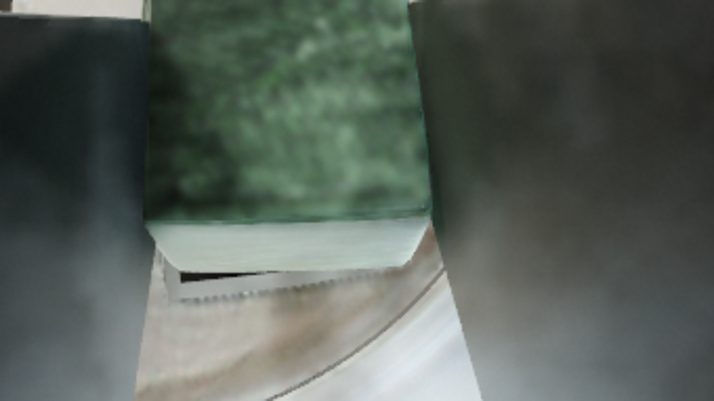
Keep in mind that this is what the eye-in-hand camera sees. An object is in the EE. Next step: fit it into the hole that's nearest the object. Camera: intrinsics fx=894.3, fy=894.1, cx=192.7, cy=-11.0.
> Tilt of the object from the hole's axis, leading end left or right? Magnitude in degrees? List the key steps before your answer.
Leading end at (284, 159)
20 mm back along its center line: (279, 110)
If it were straight, that would be at (282, 114)
The difference has a component of 2.6 px left
At about 8.75 px/mm, that's 2.6 / 8.75 = 0.3 mm
Its rear end leans asin(0.3 / 20) = 1° that way, so its leading end points right
=> Right, 1°

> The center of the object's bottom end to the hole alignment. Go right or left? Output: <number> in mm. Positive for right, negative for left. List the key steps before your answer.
Leading end at (284, 159), hole at (271, 170)
Gap along the axis ≈ 16.9 mm
Pushed straight in, it lands at (286, 188)
Its miss has a component of 14.1 px right
Scale that way ≈ 6.59 px/mm
Offset = 14.1 / 6.59 = 2.1 mm
=> -2.1

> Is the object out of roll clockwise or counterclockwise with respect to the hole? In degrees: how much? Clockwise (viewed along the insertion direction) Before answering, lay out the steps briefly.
Across its leading end, its midline runs from (175, 164) to (397, 155)
Matched to the hole, that would run from (176, 178) to (394, 141)
So it's rolled about 8° clockwise
=> Clockwise, 8°

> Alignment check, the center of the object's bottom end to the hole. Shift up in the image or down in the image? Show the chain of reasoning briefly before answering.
Leading end at (284, 159), hole at (271, 170)
Gap along the axis ≈ 16.9 mm
Pushed straight in, it lands at (286, 188)
Its miss has a component of 18.9 px down in the image
Scale that way ≈ 6.52 px/mm
Offset = 18.9 / 6.52 = 2.9 mm
=> Up

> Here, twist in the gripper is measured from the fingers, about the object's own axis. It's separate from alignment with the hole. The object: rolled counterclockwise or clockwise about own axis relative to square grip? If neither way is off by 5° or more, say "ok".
ok
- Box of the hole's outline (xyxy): [140, 47, 418, 306]
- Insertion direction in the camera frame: [0.11, 0.43, 0.90]
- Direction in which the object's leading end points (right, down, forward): [0.12, 0.45, 0.88]
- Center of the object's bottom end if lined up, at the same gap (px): (268, 139)
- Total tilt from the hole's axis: 2°
